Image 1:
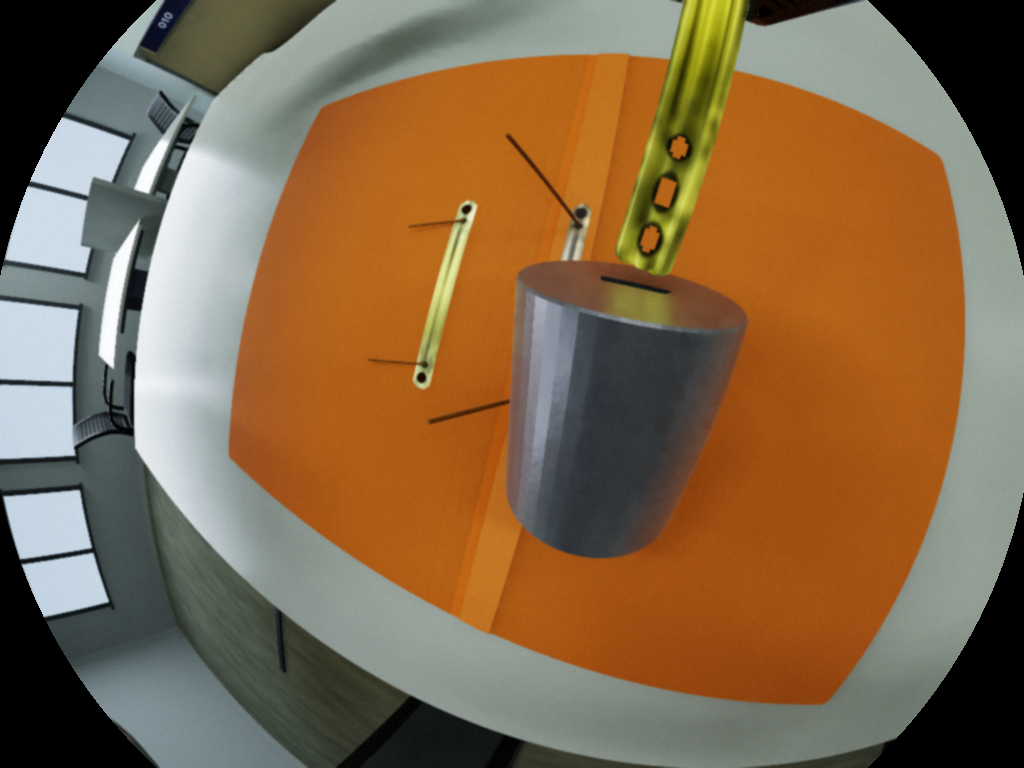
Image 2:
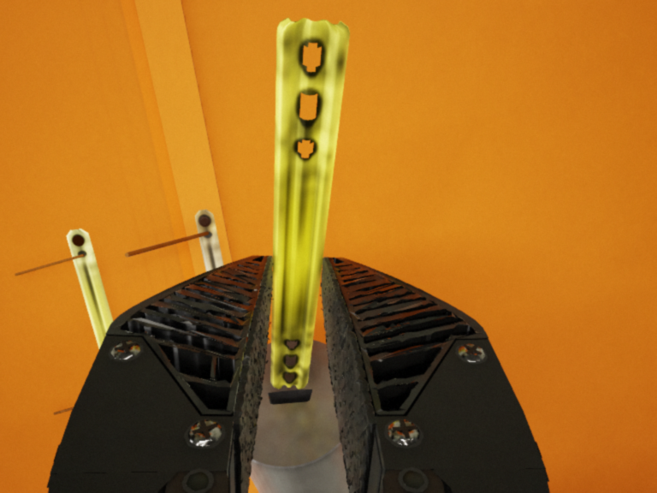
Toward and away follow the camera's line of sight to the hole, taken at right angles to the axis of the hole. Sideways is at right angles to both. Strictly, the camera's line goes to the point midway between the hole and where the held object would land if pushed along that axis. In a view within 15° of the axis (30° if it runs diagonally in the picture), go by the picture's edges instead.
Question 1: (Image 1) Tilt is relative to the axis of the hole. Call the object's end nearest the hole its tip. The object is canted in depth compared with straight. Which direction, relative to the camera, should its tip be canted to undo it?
Toward the camera

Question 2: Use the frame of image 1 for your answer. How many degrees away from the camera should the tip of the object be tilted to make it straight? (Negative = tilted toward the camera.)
-2°

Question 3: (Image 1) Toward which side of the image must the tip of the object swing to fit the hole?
Right

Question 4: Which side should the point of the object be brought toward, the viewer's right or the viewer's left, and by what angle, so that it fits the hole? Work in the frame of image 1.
The viewer's right, 11°

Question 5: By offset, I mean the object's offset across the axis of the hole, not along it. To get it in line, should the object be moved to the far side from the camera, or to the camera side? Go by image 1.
To the camera side, 2.1 mm.

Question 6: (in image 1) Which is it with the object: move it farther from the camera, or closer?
Move it closer to the camera, 2.1 mm.
